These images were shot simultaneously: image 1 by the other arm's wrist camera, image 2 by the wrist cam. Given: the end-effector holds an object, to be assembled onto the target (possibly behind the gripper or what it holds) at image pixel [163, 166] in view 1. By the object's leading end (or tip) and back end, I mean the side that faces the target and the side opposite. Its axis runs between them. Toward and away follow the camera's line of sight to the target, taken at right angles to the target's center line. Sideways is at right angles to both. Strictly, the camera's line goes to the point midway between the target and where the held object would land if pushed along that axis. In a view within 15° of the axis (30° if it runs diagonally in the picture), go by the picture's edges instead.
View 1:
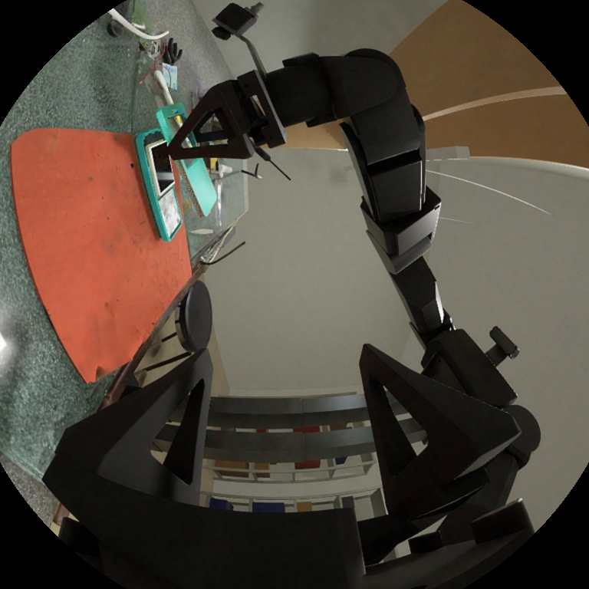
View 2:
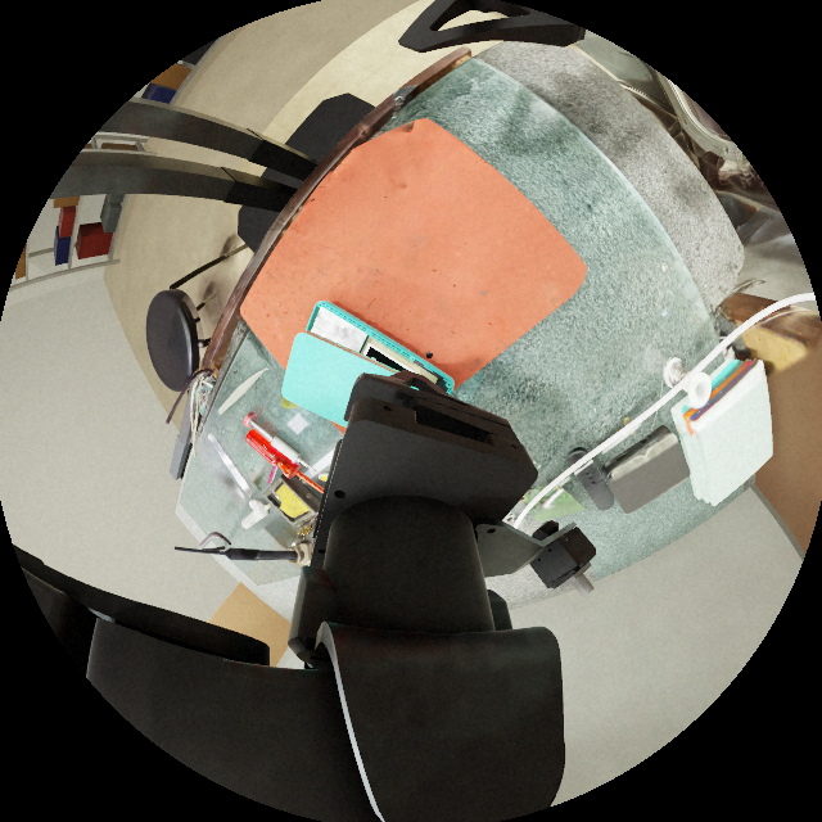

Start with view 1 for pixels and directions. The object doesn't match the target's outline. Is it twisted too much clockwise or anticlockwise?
anticlockwise
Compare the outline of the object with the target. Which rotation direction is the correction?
Clockwise
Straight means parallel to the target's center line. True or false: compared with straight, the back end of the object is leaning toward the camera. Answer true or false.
true
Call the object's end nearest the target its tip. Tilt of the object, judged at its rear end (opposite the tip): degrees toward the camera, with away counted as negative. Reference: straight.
4°
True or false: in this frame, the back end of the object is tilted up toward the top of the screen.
True
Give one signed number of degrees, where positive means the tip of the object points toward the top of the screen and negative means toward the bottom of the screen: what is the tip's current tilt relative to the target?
-10
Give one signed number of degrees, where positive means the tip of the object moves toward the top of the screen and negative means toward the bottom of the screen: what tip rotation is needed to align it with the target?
10
